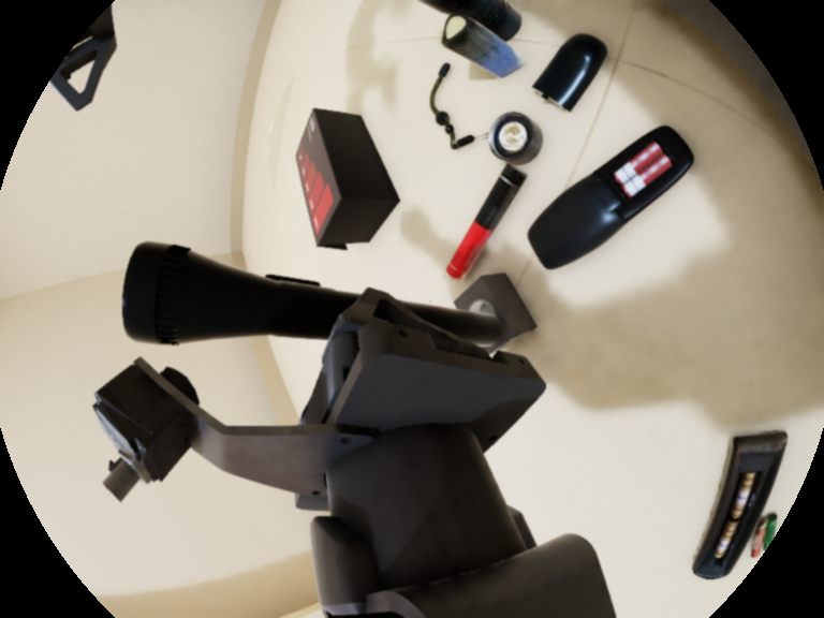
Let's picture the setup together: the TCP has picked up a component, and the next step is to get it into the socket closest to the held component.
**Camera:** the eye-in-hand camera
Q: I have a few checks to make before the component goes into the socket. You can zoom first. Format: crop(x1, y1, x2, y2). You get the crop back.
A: crop(440, 290, 560, 410)
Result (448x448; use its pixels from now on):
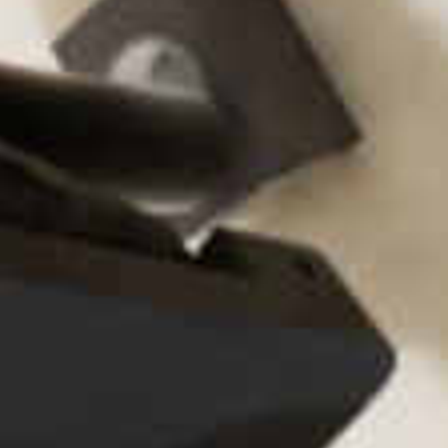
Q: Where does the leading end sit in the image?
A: (181, 151)
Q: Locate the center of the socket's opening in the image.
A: (156, 103)
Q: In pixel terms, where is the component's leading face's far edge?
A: (135, 164)
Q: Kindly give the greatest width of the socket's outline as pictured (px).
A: 123
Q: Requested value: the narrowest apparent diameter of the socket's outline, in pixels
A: 92
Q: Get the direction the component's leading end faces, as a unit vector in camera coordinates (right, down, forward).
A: [0.78, 0.11, 0.62]
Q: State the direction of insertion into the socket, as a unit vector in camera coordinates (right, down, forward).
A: [0.79, -0.16, 0.60]
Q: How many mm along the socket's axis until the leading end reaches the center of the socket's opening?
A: 8 mm
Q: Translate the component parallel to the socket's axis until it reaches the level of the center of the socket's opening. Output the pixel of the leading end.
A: (200, 145)
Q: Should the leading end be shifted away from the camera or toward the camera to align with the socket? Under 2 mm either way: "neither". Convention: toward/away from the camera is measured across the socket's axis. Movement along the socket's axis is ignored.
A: away
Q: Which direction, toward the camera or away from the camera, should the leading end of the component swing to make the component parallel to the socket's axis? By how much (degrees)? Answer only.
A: 5° toward
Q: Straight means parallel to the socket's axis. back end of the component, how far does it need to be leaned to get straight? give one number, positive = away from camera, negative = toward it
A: +5°
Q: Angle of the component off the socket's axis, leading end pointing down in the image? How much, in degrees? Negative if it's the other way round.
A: +14
